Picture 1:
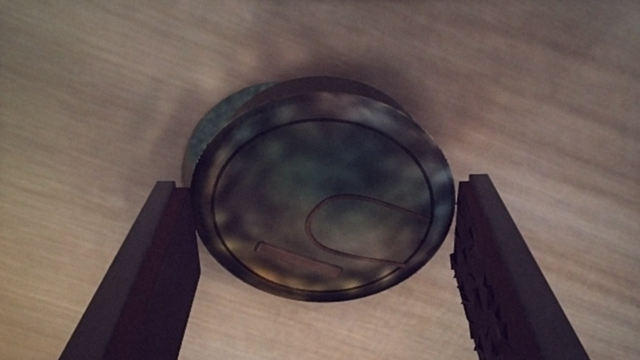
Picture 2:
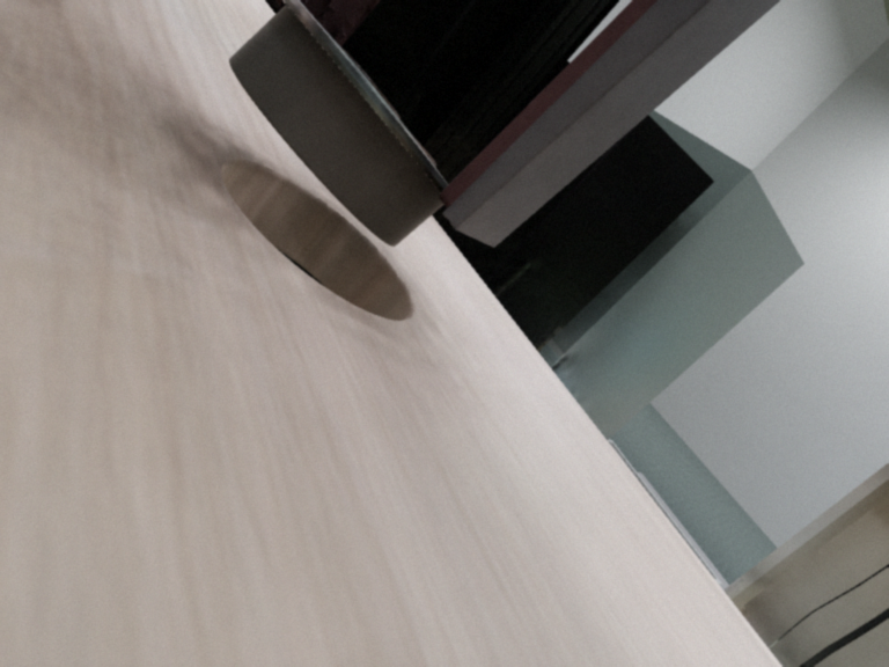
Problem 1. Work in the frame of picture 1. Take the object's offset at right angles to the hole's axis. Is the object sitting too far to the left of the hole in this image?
No
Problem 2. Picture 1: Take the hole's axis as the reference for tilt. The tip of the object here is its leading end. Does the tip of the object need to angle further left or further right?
Further left
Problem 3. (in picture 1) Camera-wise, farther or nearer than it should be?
Nearer
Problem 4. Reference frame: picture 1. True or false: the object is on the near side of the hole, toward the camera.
True
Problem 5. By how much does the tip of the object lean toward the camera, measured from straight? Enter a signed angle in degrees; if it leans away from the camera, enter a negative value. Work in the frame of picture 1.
9°
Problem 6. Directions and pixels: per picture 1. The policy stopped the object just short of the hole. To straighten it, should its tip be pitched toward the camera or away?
Its tip should be pitched away from the camera.
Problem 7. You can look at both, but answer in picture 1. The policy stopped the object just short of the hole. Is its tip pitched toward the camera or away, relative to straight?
Its tip is pitched toward the camera.
